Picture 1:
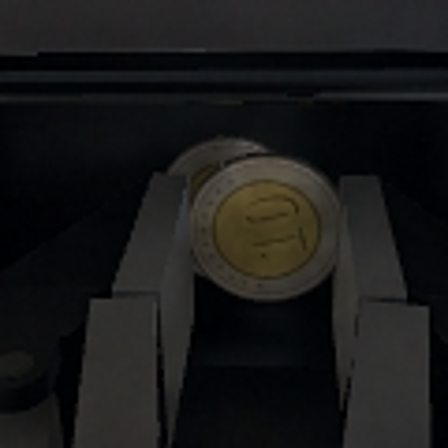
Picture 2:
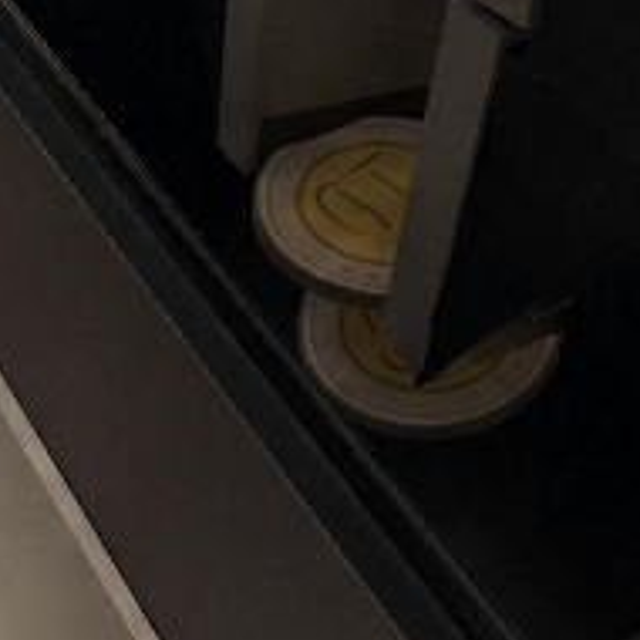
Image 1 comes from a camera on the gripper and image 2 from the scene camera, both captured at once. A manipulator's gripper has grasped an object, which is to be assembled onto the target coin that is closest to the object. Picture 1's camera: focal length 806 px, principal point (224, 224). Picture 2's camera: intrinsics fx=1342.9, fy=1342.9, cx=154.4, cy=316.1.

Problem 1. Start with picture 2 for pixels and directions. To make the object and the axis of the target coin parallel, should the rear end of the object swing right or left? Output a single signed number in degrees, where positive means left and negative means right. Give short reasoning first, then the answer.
Leading end at (385, 214)
10 mm back along its center line: (396, 137)
If it were straight, that would be at (378, 146)
The difference has a component of 18.0 px right
At about 10.72 px/mm, that's 18.0 / 10.72 = 1.7 mm
Its rear end leans asin(1.7 / 10) = 10° that way, so its leading end points left
Final answer: 10
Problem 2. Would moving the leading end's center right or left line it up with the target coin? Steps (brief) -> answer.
Leading end at (385, 214), target coin at (426, 317)
Gap along the axis ≈ 9.5 mm
Pushed straight on, it lands at (390, 272)
Its miss has a component of 32.5 px left
Scale that way ≈ 9.74 px/mm
Offset = 32.5 / 9.74 = 3.3 mm
Final answer: right
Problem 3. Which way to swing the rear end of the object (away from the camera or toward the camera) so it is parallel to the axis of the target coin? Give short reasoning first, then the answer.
If it were straight, the object would be seen about 40° from end-on
It's seen about 47° from end-on
Its rear end leans 47 - 40 = 7° away from the camera, so its leading end points toward the camera
Final answer: toward
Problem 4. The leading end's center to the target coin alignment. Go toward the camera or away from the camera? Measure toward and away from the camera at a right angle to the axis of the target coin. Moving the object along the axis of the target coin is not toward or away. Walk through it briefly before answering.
Picture 2: leading end at (385, 214), target coin at (426, 317)
Picture 1: leading end at (266, 226), target coin at (228, 211)
Let g be the gap along the axis, d the offset away from picture 2's camera, and s the offset to the right in picture 2
s ≈ -3.3 mm
In picture 2 it looks 10.6 mm out along the axis: 0.58 g + 0.81 d + 0.02 s = 10.6
In picture 1 it looks 6.8 mm across the axis (right is positive): 0.97 d - 0.24 s = 6.8
Solving: g = 9.7 mm, d = 6.2 mm
Final answer: toward
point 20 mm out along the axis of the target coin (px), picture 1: (219, 239)
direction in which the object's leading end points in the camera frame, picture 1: [0.06, -0.42, 0.91]
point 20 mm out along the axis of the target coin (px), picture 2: (418, 189)
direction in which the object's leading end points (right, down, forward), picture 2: [0.02, 0.68, 0.74]
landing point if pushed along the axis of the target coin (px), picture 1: (267, 214)
